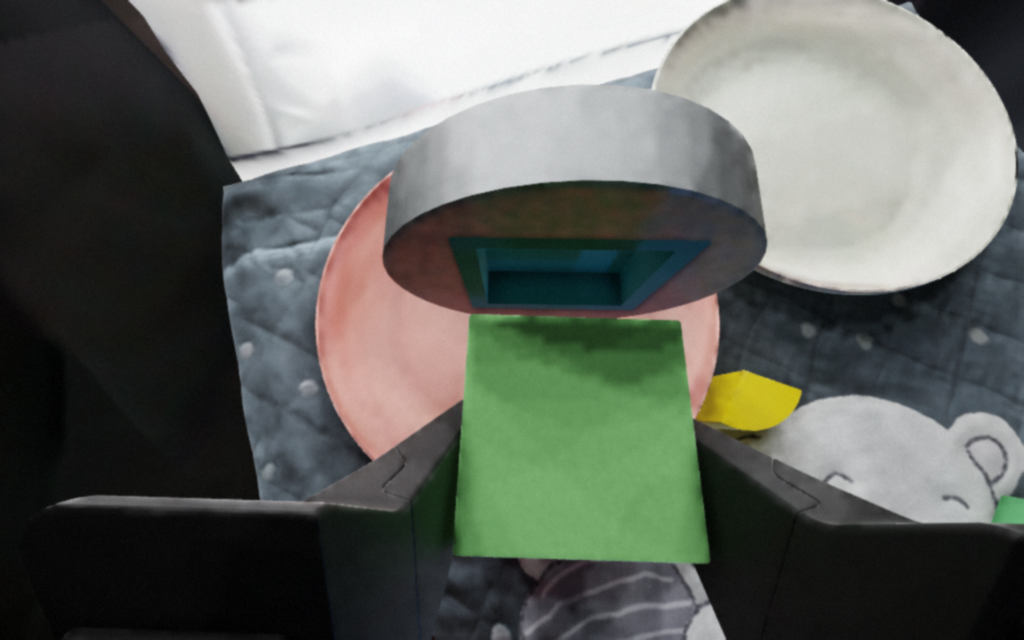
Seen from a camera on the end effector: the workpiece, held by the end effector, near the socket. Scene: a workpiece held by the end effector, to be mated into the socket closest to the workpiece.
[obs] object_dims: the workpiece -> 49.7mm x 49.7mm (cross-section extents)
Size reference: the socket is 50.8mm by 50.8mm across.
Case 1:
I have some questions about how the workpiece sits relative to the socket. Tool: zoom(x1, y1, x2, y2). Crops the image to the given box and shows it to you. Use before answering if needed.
zoom(340, 160, 820, 640)
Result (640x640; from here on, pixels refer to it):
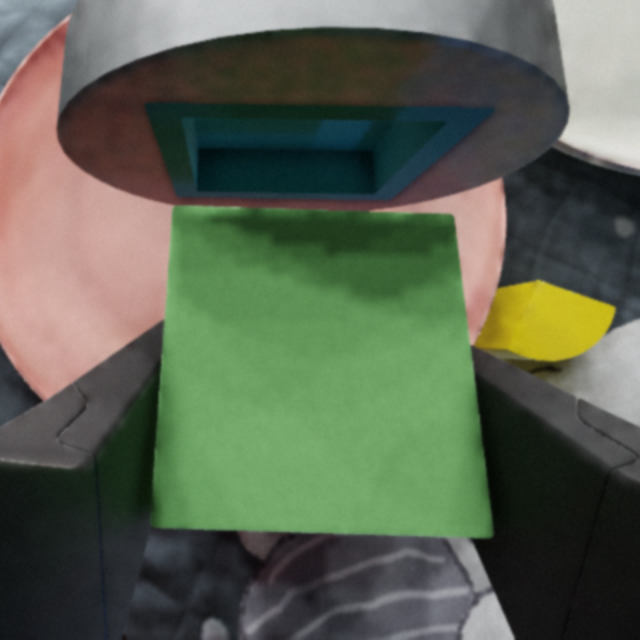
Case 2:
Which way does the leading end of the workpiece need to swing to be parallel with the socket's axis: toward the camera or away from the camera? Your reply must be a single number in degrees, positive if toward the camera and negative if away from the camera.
6
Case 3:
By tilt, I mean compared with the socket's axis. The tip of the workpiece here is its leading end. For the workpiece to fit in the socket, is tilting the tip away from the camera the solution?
No
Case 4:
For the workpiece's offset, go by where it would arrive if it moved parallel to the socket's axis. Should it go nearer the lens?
No
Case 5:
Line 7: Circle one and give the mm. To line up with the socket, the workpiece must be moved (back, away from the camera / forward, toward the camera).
Back, away from the camera, 4 mm
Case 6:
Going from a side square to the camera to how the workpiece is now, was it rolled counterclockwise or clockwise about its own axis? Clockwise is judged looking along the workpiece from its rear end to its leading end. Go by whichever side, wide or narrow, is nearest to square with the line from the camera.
Clockwise
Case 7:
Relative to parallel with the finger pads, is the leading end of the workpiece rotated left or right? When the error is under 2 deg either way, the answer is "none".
none
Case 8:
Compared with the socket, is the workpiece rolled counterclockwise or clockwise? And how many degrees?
0 deg
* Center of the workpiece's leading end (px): (295, 247)
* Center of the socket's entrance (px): (297, 163)
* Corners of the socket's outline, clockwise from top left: (181, 117), (448, 121), (374, 194), (196, 191)
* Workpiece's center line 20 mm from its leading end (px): (296, 340)
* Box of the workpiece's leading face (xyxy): [172, 203, 455, 275]
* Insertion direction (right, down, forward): [0.02, -0.97, 0.24]
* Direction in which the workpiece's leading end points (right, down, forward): [0.03, -0.94, 0.34]
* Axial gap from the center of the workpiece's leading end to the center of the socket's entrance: 21 mm
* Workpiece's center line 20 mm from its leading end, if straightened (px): (296, 340)
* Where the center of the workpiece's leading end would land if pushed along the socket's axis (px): (294, 157)
